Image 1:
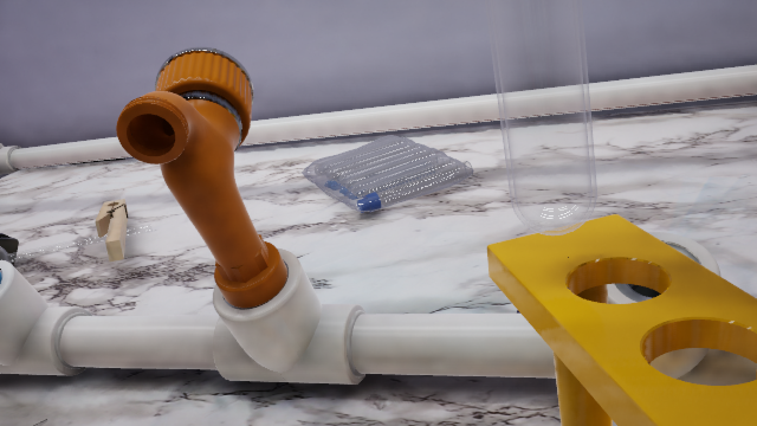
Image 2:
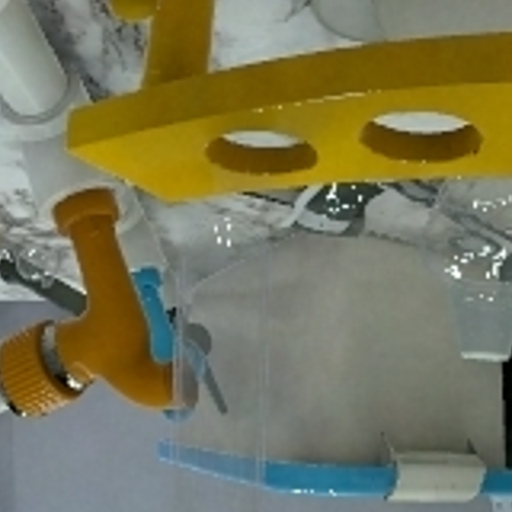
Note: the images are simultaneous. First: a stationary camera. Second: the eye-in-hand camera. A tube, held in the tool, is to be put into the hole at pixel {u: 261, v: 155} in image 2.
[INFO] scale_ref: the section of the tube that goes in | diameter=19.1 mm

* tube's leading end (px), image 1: (557, 231)
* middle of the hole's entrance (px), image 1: (617, 279)
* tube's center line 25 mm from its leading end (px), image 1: (546, 130)
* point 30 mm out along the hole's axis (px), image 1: (609, 153)
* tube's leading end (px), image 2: (226, 217)
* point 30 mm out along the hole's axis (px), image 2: (253, 300)
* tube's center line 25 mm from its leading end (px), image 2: (222, 331)
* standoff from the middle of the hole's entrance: 9.5 mm
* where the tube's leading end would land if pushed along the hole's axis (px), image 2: (229, 176)
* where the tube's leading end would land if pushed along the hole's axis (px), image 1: (560, 267)
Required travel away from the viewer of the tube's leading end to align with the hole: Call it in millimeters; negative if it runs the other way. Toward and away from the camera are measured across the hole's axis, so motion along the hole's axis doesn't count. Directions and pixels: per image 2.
-12.9
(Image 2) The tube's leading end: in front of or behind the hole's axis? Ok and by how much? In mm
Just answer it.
12.9 mm behind
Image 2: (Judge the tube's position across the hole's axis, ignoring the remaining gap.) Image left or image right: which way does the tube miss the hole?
Image left
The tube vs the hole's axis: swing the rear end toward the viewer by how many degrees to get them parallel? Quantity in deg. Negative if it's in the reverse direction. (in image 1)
-1
